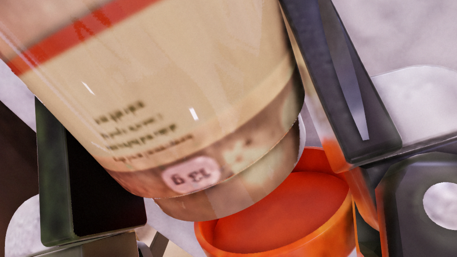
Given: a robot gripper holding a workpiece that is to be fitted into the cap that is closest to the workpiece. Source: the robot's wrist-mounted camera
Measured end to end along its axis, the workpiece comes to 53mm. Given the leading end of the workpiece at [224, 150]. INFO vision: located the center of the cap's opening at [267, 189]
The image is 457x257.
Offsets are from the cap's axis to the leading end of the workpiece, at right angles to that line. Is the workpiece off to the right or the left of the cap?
It's off to the left.
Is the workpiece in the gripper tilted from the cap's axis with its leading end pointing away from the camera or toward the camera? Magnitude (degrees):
away, 13°
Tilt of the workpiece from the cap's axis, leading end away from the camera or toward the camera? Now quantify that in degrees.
away, 13°
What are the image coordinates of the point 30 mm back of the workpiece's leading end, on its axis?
[158, 35]
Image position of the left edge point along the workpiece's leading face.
[153, 187]
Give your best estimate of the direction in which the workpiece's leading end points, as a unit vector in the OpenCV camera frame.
[0.41, 0.77, 0.50]
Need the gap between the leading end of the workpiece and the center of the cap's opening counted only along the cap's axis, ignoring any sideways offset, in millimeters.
14.9 mm
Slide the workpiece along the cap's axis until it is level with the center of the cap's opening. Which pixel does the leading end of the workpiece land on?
[247, 198]
